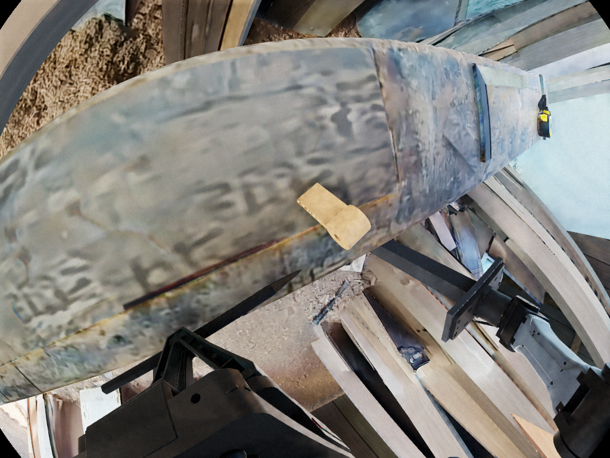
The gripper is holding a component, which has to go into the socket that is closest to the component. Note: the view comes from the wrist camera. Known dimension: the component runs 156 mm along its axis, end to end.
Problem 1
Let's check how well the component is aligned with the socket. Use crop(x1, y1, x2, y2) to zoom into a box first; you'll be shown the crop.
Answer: crop(230, 200, 350, 320)
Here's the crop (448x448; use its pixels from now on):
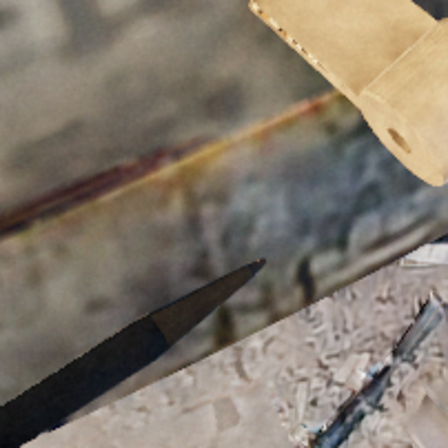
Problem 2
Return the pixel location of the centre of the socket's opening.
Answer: (399, 140)
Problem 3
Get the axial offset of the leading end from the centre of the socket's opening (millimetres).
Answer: 29
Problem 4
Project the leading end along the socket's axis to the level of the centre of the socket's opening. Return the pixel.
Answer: (398, 139)
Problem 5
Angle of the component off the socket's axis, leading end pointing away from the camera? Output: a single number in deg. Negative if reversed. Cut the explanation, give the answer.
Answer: 8
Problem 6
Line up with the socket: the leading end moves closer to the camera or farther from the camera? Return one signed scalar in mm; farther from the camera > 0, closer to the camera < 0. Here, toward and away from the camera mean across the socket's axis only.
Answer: 0
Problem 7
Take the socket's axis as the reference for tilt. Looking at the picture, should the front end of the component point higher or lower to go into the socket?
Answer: higher
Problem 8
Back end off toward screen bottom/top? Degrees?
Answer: Toward screen top, 8°
